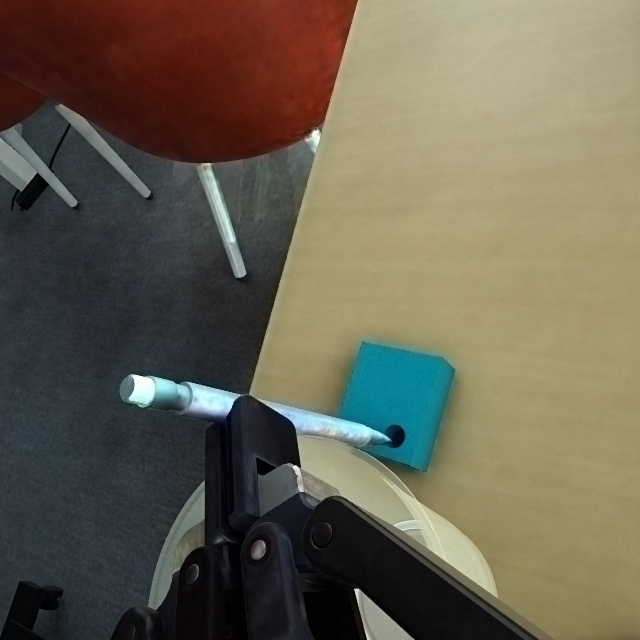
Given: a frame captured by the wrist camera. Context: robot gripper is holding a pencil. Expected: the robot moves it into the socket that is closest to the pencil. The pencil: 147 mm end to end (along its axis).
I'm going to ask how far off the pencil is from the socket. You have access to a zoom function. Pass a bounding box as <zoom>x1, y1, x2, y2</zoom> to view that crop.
<zoom>310, 390, 410, 490</zoom>
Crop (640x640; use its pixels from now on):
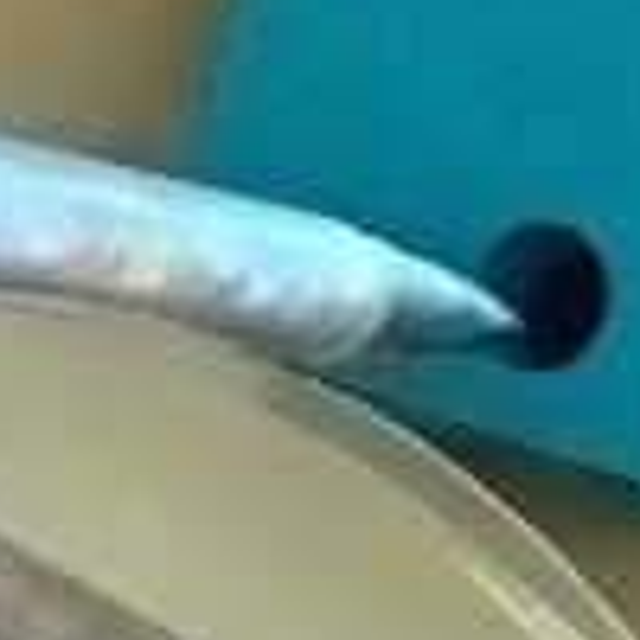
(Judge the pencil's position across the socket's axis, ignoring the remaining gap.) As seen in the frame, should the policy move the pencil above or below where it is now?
Above
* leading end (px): [522, 332]
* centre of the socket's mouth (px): [537, 296]
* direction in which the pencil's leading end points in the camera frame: [0.52, 0.28, 0.81]
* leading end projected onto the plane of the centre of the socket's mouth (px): [530, 335]
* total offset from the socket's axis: 2.8 mm
